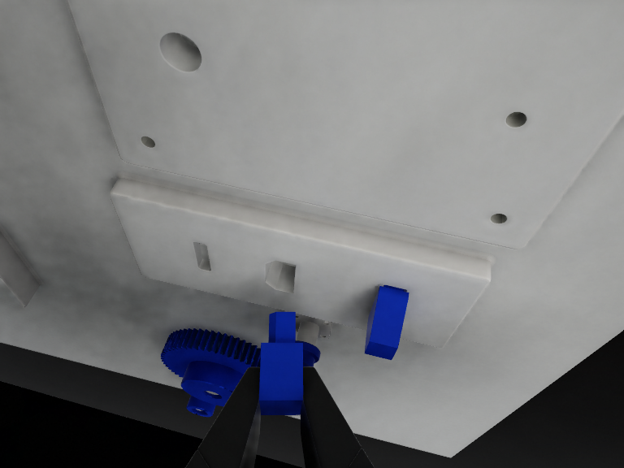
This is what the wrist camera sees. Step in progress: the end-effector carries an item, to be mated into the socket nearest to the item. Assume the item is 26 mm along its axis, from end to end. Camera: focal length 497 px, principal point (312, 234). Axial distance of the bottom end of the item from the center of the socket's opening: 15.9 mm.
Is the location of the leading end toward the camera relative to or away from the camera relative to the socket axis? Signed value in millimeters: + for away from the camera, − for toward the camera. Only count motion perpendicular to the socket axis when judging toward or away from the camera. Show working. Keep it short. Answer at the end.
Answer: Leading end at (282, 321), socket at (279, 276)
Gap along the axis ≈ 15.9 mm
Pushed straight in, it lands at (294, 279)
Its miss has a component of 1.9 px toward the camera
Scale that way ≈ 1.5 px/mm
Offset = 1.9 / 1.5 = 1.3 mm
Final answer: -1.3

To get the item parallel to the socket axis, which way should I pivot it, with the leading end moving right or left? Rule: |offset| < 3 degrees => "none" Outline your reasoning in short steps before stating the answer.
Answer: Leading end at (282, 321)
20 mm back along its center line: (281, 386)
If it were straight, that would be at (264, 382)
The difference has a component of 17.2 px right
At about 3.41 px/mm, that's 17.2 / 3.41 = 5.0 mm
Its back end leans asin(5.0 / 20) = 14° that way, so its leading end points left
Final answer: right
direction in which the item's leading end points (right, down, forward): [-0.02, -0.86, 0.51]
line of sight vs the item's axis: 70 degrees
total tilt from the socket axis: 15 degrees
